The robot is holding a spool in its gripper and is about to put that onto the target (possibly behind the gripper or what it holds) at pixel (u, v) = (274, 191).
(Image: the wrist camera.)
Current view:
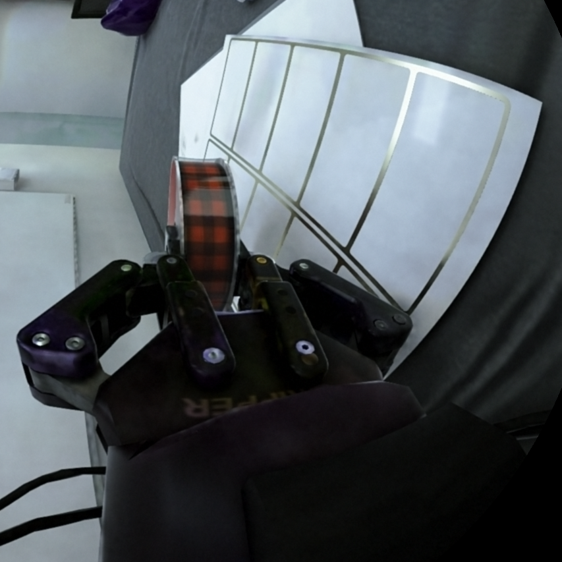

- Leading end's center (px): [217, 240]
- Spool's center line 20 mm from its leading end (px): [184, 239]
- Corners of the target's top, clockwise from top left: [225, 34], [542, 101], [303, 450], [183, 219]
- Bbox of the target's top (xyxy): [183, 34, 542, 450]
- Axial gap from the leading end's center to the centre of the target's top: 5.1 cm
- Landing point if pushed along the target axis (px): [282, 240]
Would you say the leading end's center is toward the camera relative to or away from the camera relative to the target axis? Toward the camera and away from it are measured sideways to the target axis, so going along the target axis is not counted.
Toward
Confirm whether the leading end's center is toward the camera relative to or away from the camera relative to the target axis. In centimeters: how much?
Toward, 1.2 cm
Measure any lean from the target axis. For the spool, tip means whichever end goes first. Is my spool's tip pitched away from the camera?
No.
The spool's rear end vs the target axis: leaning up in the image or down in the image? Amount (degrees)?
Down, 1°
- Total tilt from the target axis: 15°
